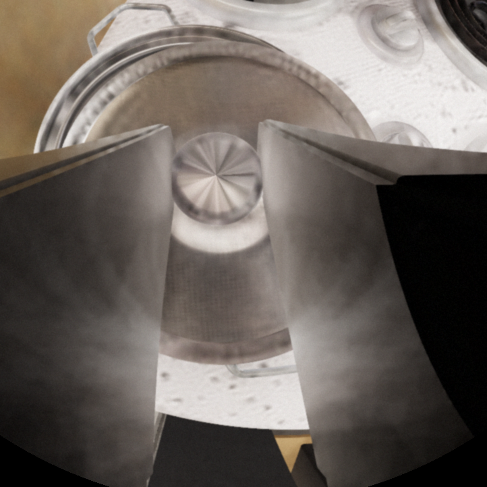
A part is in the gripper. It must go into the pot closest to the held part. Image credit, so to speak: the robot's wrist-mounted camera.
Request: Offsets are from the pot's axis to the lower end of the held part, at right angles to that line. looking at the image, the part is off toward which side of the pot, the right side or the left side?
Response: the right side
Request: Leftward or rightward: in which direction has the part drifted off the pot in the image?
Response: Rightward
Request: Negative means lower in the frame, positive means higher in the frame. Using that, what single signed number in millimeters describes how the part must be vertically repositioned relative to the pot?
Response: +10.3 mm
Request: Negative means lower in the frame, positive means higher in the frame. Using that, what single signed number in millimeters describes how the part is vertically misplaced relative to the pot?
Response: -10.3 mm
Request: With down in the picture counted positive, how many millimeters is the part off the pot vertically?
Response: 10.3 mm
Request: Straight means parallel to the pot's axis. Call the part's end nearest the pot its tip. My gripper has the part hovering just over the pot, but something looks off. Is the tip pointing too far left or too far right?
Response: Too far right.
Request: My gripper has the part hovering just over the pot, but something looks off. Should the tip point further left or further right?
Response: Further left.
